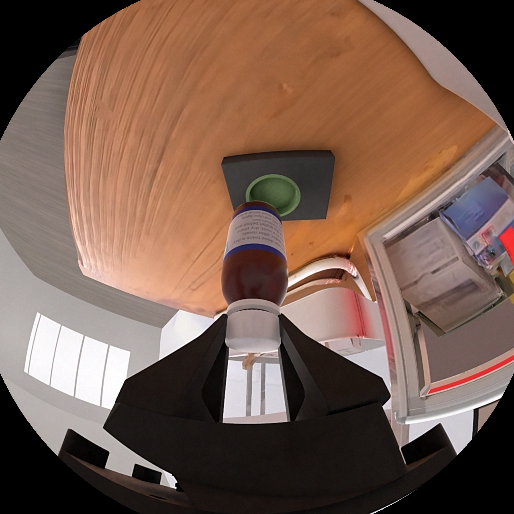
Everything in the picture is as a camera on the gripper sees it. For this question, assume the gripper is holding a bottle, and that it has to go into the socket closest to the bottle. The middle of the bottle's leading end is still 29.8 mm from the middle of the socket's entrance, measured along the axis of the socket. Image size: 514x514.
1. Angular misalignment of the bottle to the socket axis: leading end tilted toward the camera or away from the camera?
Away
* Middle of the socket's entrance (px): (273, 197)

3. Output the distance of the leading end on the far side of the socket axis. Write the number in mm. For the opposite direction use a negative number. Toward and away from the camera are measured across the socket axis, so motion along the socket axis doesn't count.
2.9

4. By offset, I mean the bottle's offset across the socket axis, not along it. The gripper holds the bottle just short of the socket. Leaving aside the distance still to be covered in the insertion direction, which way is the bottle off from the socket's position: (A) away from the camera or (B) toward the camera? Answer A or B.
A
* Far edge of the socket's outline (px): (272, 215)
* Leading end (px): (256, 220)
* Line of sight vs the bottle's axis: 36 degrees
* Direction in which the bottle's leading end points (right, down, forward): [0.01, -0.72, 0.69]

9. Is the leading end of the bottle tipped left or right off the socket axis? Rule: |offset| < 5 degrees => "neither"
neither
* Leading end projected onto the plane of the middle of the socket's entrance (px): (257, 200)
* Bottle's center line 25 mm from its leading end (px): (255, 238)
